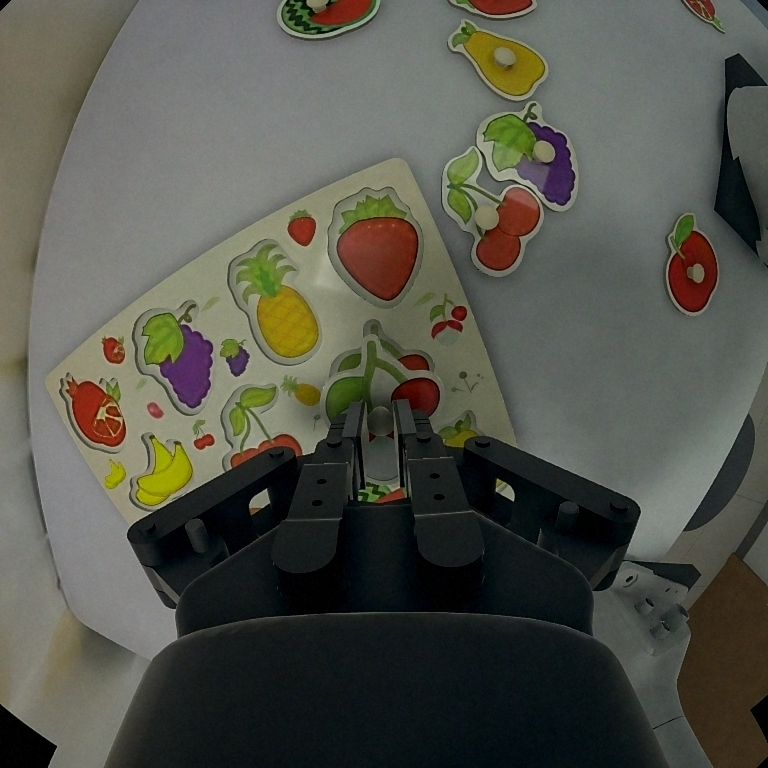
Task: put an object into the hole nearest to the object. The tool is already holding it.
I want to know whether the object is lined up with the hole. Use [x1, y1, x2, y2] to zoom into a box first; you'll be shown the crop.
[240, 260, 500, 520]
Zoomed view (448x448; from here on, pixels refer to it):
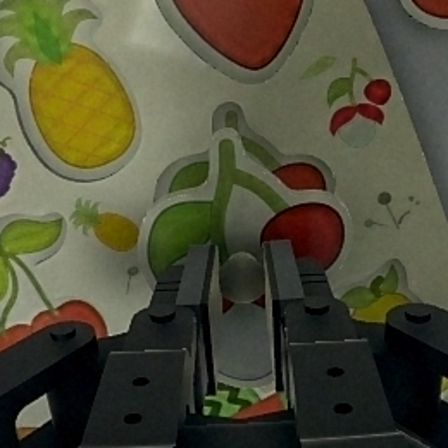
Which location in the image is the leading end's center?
(236, 269)
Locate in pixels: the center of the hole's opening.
(238, 228)
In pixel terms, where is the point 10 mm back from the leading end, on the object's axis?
(236, 288)
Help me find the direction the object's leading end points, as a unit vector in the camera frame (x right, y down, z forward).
[-0.02, -0.40, 0.92]
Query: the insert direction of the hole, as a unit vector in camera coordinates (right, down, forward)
[-0.01, -0.29, 0.96]
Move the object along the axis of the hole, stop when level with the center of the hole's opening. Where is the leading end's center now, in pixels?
(237, 230)
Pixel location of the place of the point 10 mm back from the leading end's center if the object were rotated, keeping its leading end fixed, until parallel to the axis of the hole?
(236, 284)
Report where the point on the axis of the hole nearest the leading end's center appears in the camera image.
(237, 266)
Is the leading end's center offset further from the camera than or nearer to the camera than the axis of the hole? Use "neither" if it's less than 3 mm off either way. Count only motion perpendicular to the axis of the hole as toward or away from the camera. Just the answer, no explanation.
neither
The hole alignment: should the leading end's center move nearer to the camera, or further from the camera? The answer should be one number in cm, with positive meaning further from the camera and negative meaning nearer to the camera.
-0.07
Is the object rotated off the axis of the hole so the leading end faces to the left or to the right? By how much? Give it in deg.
0°
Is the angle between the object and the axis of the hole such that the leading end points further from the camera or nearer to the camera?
nearer
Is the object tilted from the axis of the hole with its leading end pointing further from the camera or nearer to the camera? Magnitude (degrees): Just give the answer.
7° nearer
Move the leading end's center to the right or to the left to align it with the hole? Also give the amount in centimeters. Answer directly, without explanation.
0.02 cm right
